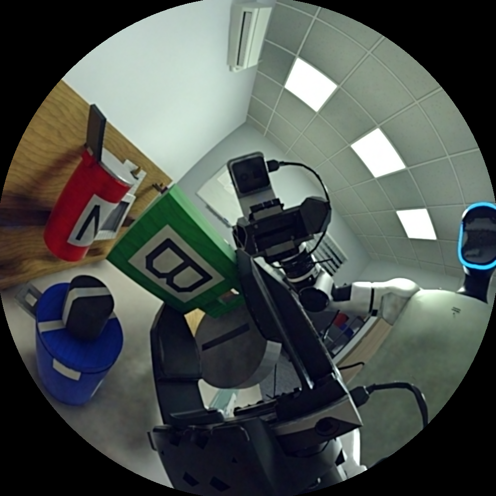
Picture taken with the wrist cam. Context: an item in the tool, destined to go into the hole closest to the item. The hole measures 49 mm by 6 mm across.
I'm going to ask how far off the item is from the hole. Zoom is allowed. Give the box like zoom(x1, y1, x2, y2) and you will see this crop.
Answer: zoom(110, 130, 400, 420)
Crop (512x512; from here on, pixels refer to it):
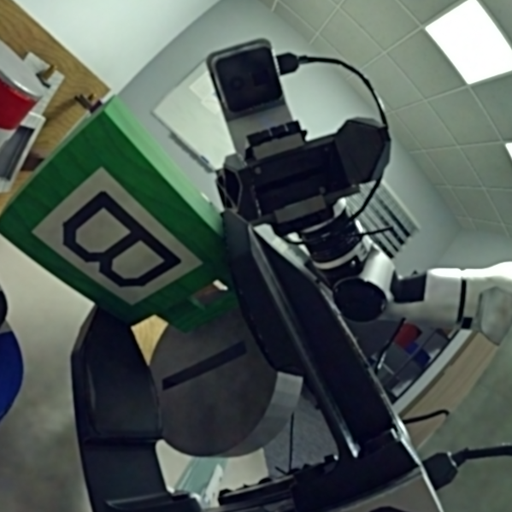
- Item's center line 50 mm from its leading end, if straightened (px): (127,245)
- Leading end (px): (229,308)
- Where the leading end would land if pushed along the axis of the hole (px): (238,313)

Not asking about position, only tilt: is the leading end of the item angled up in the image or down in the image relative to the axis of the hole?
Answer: Down

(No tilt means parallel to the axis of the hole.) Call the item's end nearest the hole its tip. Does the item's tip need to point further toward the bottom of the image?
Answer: No
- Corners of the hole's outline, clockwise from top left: (161,379), (244,339), (247,353), (162,391)
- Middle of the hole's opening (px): (199,368)

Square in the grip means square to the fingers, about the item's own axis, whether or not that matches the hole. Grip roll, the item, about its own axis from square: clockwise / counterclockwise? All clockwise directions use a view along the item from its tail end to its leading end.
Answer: Clockwise

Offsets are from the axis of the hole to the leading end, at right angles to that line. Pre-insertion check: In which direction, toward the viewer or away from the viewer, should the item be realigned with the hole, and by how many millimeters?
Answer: Away from the viewer, 7.5 mm

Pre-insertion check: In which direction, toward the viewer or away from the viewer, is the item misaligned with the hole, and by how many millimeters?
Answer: Toward the viewer, 7.5 mm
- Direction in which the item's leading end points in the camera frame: [0.51, 0.63, 0.59]

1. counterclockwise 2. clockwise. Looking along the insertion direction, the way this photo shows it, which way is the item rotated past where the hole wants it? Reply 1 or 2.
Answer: 1
